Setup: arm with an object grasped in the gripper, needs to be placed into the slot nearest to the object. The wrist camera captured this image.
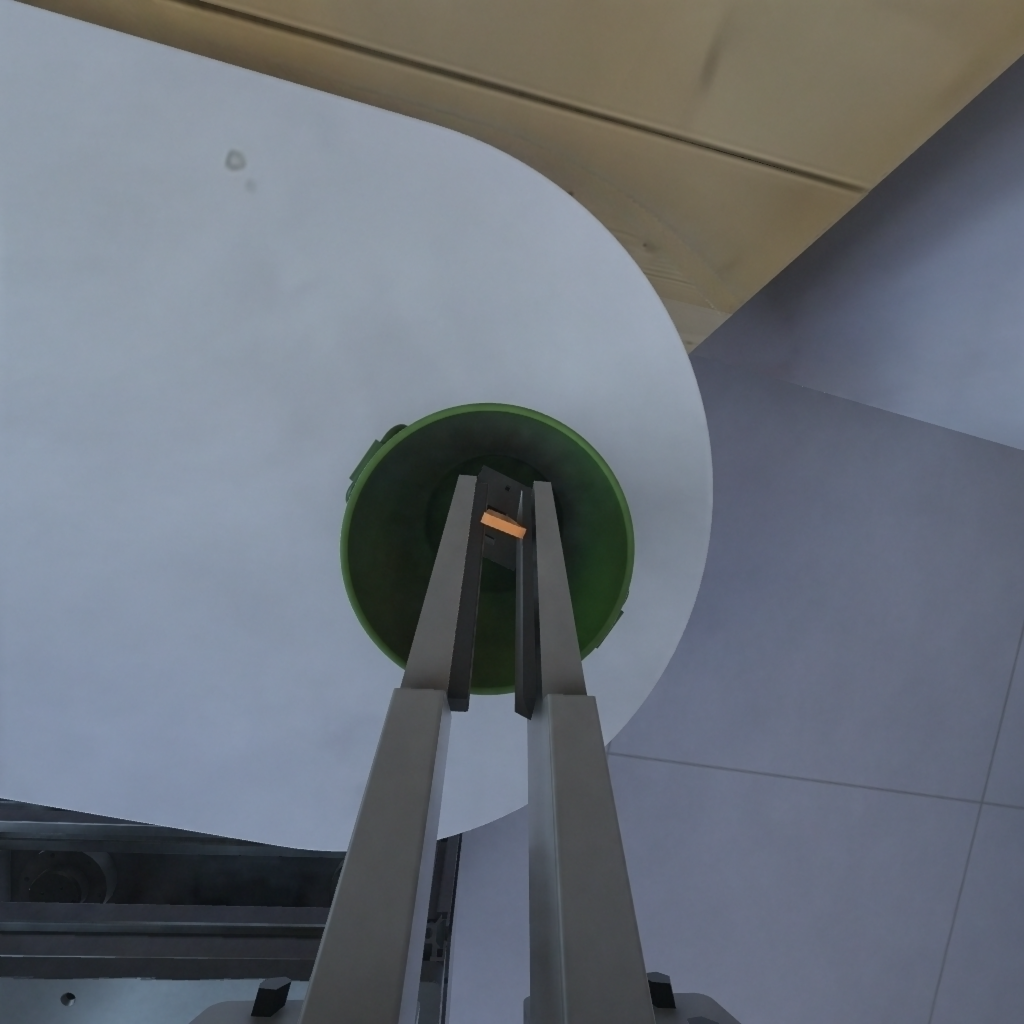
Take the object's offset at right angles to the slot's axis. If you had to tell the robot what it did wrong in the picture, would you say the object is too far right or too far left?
I'd say it's too far right.
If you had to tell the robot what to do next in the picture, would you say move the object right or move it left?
I'd say move it left.
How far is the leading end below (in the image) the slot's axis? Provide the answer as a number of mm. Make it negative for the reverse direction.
+1
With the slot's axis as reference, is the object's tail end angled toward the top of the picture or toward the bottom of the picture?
Up
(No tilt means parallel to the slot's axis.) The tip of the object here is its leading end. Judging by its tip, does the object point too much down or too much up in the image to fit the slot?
down
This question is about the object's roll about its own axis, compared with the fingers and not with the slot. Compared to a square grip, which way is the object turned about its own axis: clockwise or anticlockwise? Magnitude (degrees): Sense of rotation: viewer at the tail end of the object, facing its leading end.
Clockwise, 17.6°
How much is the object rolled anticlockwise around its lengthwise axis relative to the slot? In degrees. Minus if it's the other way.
+4.0
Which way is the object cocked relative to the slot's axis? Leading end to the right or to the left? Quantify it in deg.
Left, 1.1°
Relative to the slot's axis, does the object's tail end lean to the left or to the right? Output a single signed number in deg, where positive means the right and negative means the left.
+1.1
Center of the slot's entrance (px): [496, 512]
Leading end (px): [497, 515]
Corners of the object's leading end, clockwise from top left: [489, 508], [508, 516], [506, 521], [487, 513]
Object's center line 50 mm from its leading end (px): [500, 520]
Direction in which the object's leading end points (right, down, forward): [-0.06, -0.02, 1.00]
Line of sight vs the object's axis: 1.9°
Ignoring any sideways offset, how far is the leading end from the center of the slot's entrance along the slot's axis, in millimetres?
Unclear when looking along the axis: probably 0 to 13 mm. A side view would help.
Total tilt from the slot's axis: 1.9°
